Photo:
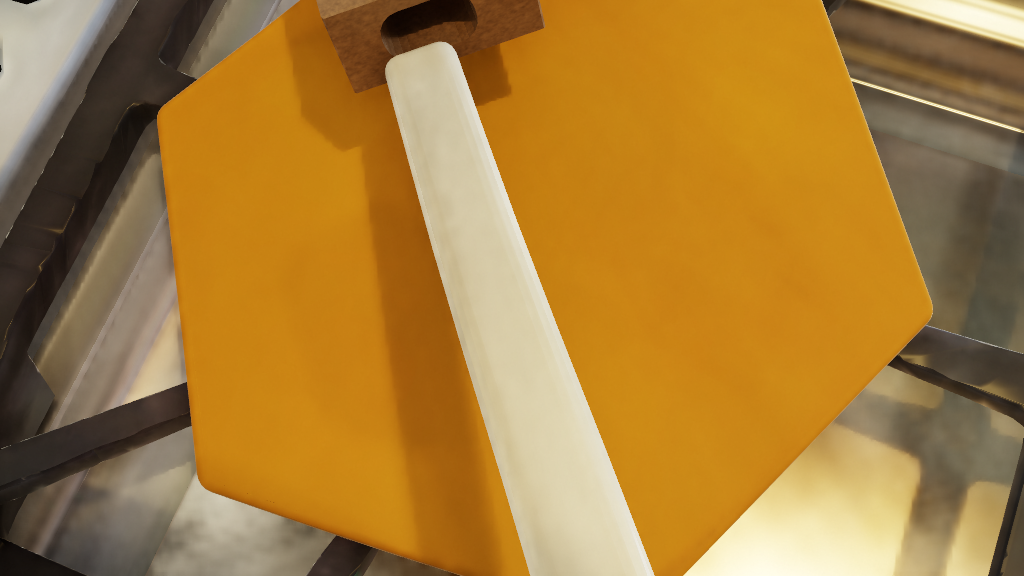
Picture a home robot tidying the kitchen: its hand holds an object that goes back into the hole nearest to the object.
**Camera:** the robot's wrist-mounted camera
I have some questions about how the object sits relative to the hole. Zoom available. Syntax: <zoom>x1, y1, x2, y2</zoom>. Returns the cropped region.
<zoom>230, 0, 570, 340</zoom>
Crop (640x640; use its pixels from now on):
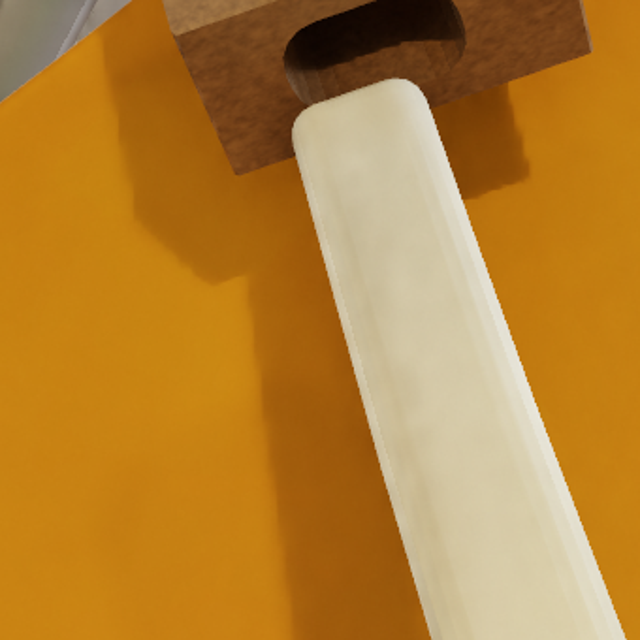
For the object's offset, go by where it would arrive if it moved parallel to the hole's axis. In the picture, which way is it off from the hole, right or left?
left
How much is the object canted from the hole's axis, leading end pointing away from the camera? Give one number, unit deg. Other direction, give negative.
10
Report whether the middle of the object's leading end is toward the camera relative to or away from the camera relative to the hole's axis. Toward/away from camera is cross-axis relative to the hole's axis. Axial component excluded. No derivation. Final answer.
away
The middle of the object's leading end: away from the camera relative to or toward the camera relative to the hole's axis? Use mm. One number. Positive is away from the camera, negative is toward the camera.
2.0
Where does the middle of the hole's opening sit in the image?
(375, 51)
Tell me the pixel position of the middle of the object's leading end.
(355, 110)
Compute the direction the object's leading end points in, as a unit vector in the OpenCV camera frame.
[-0.23, -0.68, 0.69]
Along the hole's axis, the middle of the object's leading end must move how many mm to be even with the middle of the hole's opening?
5.5 mm
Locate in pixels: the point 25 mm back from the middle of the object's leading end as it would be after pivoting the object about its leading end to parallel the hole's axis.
(412, 277)
